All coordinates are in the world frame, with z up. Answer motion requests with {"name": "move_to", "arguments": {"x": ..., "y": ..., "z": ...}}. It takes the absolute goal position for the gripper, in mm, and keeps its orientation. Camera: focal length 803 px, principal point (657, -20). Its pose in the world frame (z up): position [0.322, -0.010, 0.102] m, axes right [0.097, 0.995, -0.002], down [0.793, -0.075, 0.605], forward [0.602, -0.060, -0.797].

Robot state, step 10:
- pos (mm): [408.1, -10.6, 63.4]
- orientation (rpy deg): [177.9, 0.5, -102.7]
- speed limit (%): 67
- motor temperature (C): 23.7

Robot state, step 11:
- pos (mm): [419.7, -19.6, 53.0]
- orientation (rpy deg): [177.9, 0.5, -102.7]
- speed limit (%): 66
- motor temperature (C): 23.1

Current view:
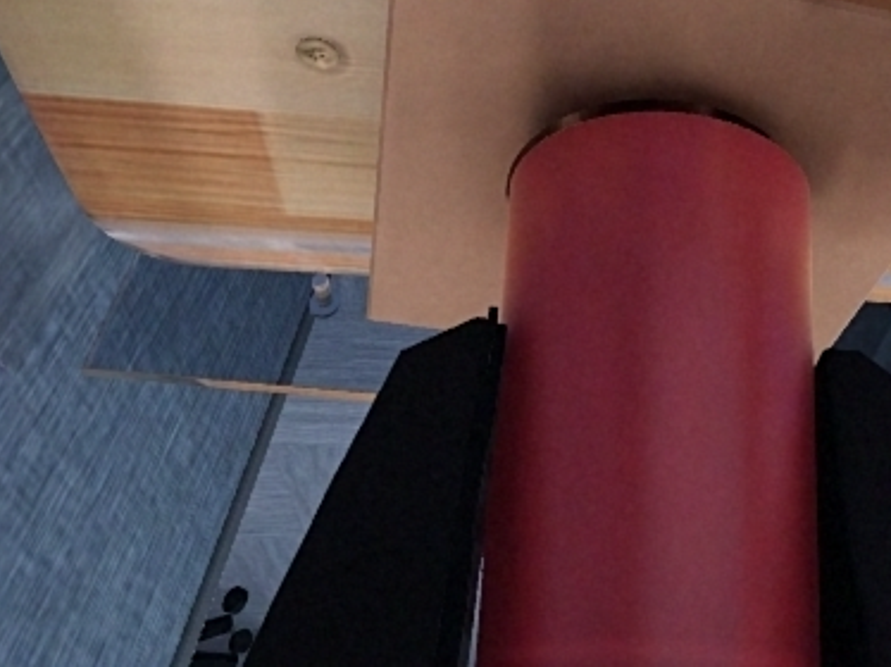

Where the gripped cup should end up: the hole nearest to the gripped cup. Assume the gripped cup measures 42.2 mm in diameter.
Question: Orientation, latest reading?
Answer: [177.9, 0.5, -102.7]
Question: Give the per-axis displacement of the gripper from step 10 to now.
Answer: [11.6, -9.0, -10.4]
